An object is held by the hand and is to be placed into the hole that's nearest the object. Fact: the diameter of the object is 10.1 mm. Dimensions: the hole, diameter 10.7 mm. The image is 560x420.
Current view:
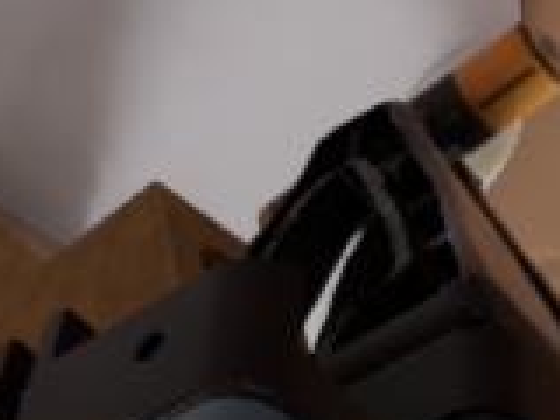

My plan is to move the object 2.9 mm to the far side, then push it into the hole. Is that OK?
Yes. It's already straight, so go ahead.
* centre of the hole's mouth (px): (226, 278)
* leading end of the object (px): (280, 241)
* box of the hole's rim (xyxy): [200, 245, 252, 312]
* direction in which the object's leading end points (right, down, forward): [-0.76, 0.57, 0.30]
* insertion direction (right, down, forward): [-0.76, 0.58, 0.29]
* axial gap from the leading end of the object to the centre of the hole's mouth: 10.6 mm
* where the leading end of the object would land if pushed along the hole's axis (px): (220, 285)
